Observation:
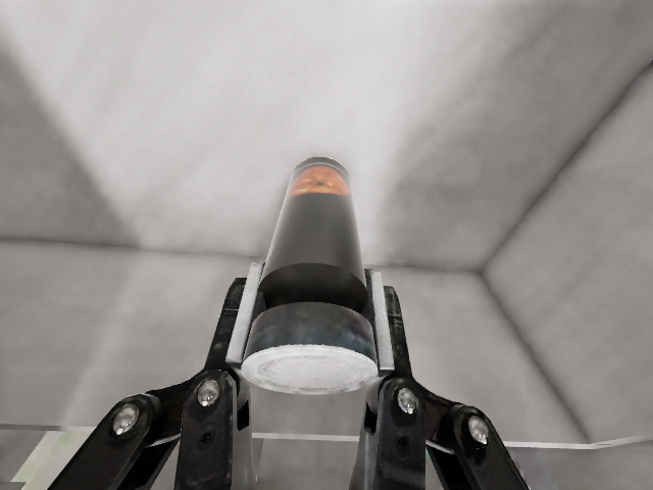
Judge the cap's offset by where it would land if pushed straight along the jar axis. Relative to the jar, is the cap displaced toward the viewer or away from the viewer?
Away from the viewer

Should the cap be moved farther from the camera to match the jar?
No

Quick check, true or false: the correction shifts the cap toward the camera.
True

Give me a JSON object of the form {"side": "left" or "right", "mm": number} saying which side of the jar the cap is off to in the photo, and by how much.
{"side": "right", "mm": 0.7}

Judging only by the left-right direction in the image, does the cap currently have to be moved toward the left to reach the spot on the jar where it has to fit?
Yes

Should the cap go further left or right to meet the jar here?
left
